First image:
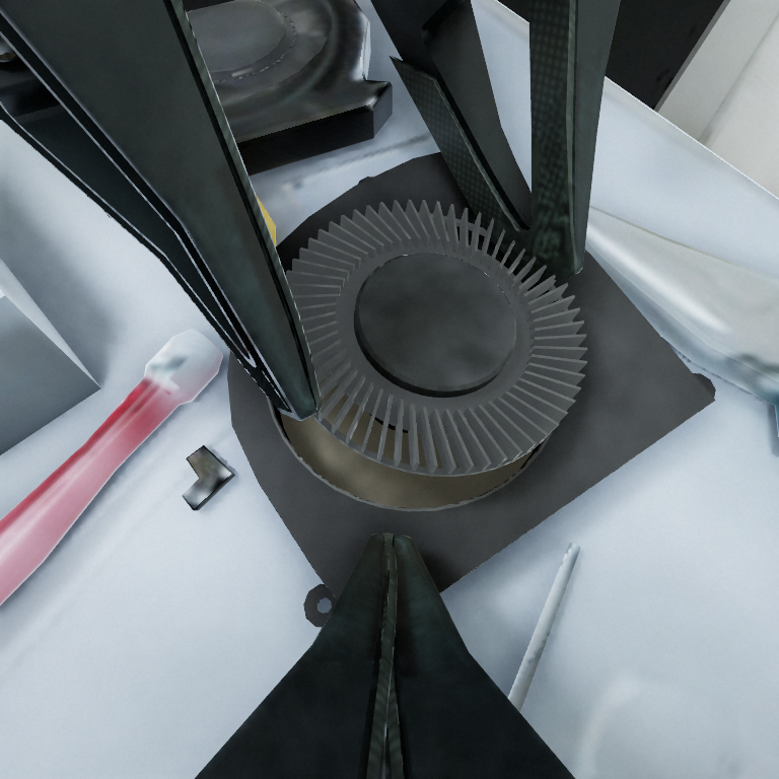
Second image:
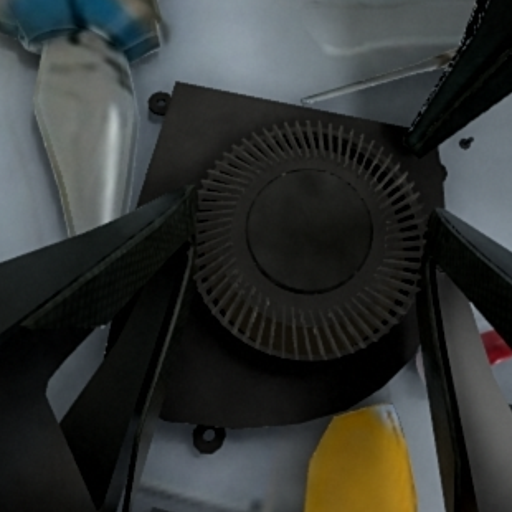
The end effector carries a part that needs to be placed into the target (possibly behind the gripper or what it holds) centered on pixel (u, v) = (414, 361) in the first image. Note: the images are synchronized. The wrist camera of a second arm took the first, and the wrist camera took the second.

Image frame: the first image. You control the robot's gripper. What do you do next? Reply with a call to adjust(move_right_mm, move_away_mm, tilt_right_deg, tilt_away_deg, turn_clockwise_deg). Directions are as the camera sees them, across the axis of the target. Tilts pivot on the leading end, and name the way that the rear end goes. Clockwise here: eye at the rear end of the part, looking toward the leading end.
adjust(-2.8, -3.1, -8, -5, 0)
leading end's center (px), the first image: [431, 330]
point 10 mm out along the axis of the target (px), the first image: [416, 338]
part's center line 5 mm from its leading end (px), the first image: [437, 316]
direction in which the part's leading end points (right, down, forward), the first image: [-0.15, 0.45, 0.88]
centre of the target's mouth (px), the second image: [317, 238]
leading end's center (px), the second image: [308, 232]
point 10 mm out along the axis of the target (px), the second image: [326, 230]
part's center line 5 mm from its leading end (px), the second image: [309, 227]
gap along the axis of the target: 8.1 mm
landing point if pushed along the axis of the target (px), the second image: [302, 238]
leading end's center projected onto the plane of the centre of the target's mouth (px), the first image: [429, 349]
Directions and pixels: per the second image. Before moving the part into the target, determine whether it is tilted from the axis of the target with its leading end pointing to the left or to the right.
right
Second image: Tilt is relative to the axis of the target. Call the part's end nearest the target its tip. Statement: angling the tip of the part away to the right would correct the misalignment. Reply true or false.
false
